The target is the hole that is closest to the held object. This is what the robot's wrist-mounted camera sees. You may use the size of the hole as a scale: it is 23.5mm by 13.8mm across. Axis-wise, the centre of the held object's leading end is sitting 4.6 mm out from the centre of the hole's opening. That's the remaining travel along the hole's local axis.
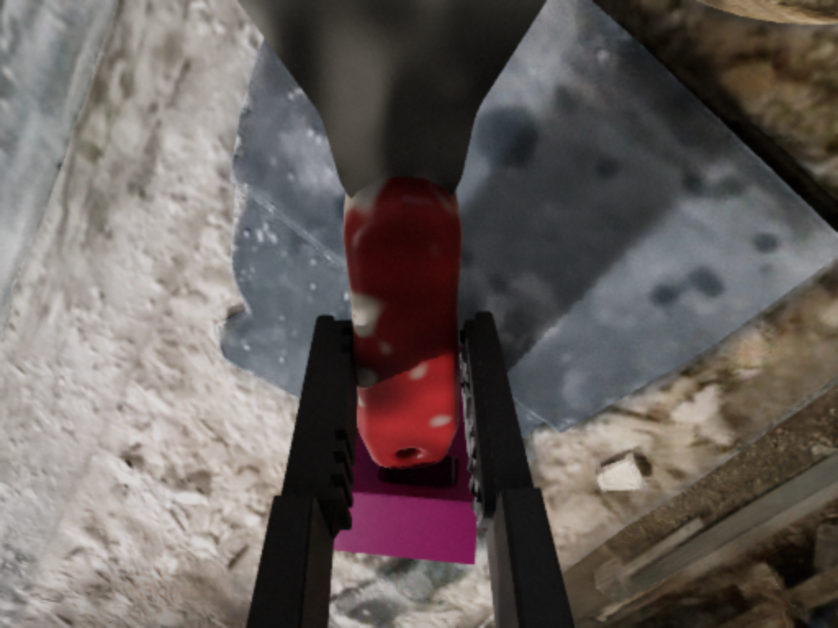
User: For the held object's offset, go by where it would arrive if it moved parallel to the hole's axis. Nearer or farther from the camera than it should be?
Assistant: farther

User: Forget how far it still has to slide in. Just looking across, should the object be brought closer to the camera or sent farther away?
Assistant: closer

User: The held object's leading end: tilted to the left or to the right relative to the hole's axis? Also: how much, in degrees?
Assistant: 0 deg

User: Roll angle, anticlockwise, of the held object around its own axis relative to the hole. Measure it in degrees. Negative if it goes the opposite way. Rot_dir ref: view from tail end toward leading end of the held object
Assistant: 11

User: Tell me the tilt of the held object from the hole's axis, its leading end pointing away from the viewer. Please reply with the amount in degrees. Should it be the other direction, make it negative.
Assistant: 28
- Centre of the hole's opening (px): [419, 468]
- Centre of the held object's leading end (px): [408, 449]
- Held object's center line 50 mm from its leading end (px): [406, 362]
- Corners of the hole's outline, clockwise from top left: [385, 450], [459, 456], [456, 488], [375, 481]
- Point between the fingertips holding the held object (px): [405, 339]
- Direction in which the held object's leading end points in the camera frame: [0.00, 0.60, 0.80]
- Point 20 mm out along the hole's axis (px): [417, 413]
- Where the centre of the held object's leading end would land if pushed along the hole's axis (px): [409, 461]
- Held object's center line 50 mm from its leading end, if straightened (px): [403, 297]
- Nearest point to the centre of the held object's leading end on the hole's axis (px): [418, 456]
